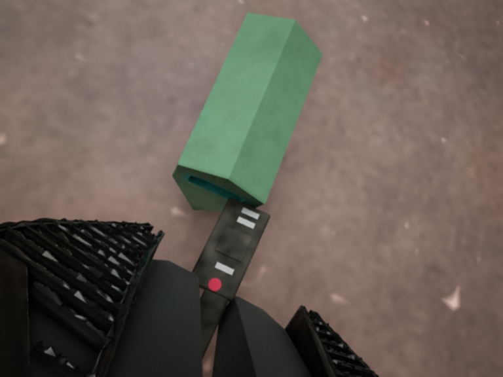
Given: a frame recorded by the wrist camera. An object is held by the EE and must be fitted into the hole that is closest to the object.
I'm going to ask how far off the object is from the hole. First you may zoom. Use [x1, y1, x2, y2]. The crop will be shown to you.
[150, 160, 360, 370]
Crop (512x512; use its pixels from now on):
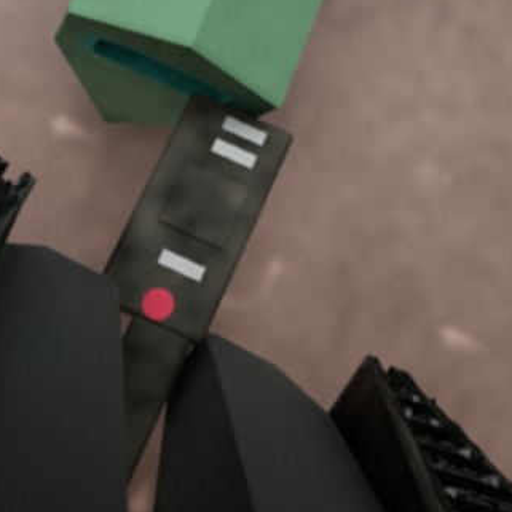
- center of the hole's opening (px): [161, 73]
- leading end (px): [242, 116]
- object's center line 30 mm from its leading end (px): [129, 357]
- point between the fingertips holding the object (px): [143, 344]
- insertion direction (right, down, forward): [0.36, -0.89, 0.28]
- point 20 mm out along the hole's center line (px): [92, 235]
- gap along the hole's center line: 0.7 mm
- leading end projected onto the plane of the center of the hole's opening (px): [245, 111]
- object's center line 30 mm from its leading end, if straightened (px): [144, 365]
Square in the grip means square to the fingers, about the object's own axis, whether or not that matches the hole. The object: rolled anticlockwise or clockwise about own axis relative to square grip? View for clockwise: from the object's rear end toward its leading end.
anticlockwise
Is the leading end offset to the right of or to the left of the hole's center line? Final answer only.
right
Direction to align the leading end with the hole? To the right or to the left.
left
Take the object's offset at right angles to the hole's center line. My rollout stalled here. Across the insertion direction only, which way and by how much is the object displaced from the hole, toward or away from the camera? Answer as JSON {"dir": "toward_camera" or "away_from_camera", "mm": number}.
{"dir": "away_from_camera", "mm": 1.9}
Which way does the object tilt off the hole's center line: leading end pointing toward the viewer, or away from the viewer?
away
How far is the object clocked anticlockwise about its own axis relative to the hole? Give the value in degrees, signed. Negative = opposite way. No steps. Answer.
+14
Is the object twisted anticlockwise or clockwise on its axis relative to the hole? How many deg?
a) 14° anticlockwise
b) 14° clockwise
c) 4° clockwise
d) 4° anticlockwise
a
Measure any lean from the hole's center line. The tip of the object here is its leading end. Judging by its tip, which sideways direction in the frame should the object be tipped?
Left
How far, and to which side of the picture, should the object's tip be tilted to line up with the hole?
4° to the left
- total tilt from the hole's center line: 7°
